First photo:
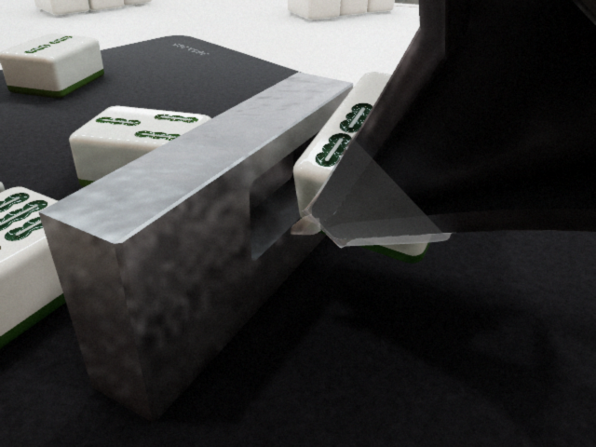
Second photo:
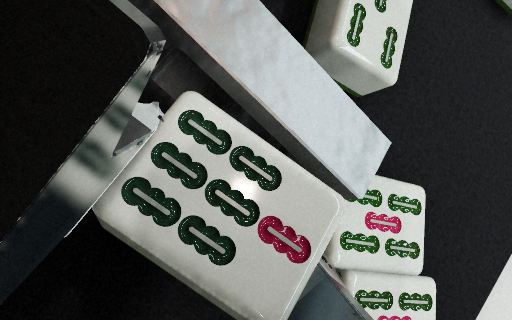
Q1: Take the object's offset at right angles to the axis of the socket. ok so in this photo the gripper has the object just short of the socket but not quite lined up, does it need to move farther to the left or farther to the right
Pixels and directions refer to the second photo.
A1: farther to the left
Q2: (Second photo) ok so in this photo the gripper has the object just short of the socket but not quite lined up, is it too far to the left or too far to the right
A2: too far to the right
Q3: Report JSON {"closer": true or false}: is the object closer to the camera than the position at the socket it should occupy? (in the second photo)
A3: {"closer": true}
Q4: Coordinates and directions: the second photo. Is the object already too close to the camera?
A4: Yes
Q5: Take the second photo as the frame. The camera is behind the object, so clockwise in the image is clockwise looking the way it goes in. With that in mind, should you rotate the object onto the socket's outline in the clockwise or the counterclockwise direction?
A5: Rotate it in the clockwise direction.
